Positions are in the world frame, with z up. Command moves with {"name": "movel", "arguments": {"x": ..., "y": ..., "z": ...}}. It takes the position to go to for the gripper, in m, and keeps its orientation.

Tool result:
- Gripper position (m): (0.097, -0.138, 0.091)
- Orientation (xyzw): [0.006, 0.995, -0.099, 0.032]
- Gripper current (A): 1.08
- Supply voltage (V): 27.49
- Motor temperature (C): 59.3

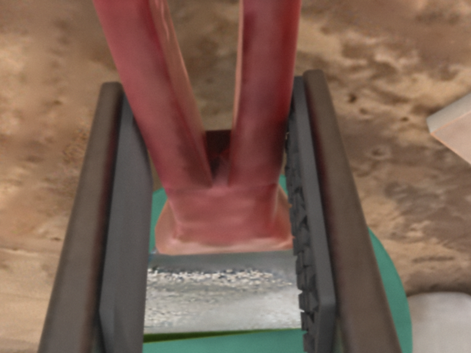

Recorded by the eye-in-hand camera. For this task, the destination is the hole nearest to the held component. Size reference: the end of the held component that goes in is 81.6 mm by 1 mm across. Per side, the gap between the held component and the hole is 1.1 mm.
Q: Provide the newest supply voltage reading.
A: 27.49 V

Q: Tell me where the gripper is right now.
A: (0.097, -0.138, 0.091)

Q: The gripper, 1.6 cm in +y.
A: {"name": "movel", "arguments": {"x": 0.097, "y": -0.122, "z": 0.091}}
